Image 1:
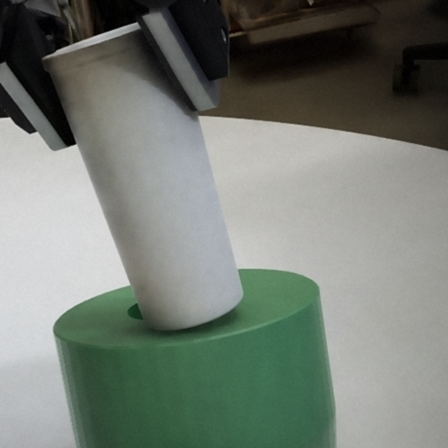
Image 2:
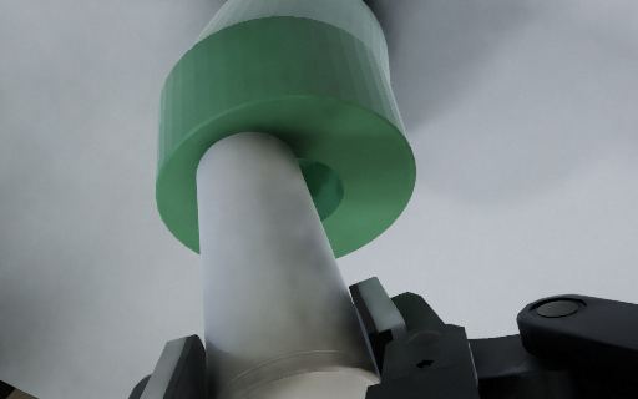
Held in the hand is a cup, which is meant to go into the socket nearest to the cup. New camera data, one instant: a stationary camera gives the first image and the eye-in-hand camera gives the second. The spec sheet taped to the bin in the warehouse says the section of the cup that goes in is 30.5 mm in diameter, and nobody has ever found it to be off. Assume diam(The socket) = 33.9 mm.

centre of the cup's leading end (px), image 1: (194, 308)
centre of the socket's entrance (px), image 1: (183, 303)
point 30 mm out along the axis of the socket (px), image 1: (167, 205)
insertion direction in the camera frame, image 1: [0.18, 0.97, 0.17]
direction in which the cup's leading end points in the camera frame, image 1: [0.32, 0.92, 0.25]
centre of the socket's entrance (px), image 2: (289, 197)
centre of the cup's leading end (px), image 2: (247, 173)
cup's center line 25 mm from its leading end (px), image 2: (260, 233)
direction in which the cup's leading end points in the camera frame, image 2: [-0.22, -0.64, 0.74]
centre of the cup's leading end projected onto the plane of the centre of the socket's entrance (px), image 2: (246, 164)
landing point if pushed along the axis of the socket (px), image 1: (195, 319)
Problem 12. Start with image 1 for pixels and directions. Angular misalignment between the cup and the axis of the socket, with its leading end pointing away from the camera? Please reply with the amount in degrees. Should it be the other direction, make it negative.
5
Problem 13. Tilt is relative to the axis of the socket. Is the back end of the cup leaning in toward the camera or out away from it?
toward
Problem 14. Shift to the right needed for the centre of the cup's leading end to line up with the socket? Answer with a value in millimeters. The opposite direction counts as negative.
-2.8
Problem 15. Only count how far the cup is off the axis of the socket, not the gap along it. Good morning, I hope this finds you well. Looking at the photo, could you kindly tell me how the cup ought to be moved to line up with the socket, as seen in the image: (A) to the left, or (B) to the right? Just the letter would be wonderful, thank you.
A
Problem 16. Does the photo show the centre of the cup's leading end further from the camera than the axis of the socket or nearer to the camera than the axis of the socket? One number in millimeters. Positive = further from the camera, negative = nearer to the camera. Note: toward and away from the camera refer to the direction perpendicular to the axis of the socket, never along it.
-19.7
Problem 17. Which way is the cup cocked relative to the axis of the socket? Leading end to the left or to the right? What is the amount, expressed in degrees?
8 degrees right
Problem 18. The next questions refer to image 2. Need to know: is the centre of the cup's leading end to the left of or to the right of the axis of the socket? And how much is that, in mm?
11.3 mm left
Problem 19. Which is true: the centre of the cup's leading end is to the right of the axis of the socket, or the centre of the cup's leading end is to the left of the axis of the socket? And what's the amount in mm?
11.3 mm left
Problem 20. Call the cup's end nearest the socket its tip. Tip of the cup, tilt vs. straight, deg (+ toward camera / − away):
-8°
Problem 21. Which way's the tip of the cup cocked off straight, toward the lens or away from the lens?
Away
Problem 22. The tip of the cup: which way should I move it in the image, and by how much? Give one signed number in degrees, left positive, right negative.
-5°
